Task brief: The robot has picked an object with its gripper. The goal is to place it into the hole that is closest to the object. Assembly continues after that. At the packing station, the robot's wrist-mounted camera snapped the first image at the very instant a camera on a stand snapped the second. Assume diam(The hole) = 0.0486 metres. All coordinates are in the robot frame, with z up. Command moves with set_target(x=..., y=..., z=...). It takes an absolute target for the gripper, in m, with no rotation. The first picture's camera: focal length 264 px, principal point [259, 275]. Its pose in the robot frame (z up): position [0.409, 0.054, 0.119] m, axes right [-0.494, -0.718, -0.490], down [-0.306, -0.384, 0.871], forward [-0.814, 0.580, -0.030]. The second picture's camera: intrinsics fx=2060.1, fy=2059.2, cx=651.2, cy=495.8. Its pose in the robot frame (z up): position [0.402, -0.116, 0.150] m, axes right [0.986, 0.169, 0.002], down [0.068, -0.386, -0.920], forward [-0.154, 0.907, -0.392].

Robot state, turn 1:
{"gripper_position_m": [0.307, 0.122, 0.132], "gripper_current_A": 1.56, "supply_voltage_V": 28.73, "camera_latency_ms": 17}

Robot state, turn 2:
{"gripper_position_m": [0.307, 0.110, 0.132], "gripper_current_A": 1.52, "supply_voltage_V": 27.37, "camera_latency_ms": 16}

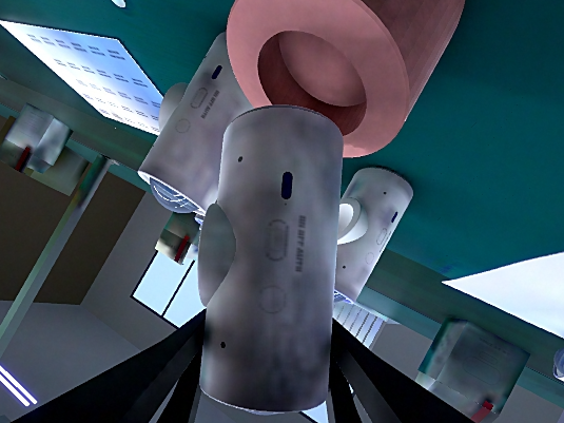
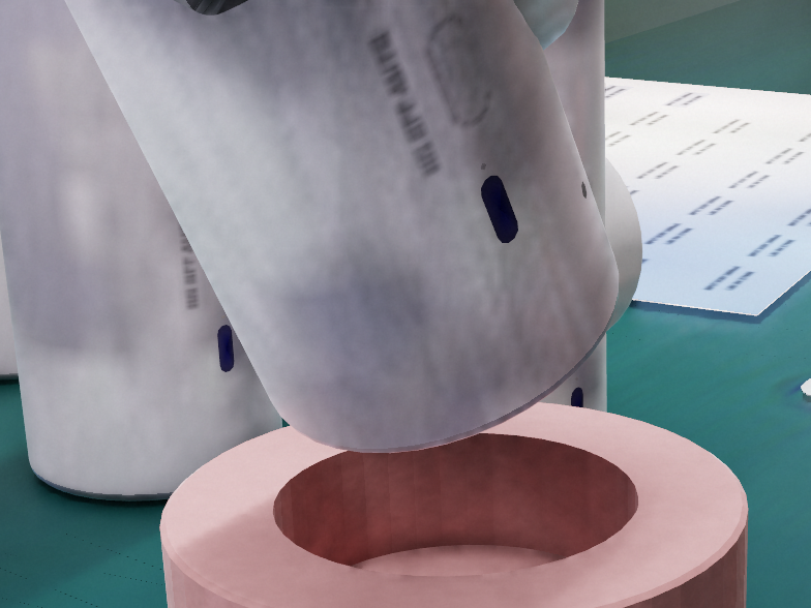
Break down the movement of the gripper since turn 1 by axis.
[0.000, -0.012, 0.000]

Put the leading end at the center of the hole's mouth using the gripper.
set_target(x=0.308, y=0.110, z=0.108)
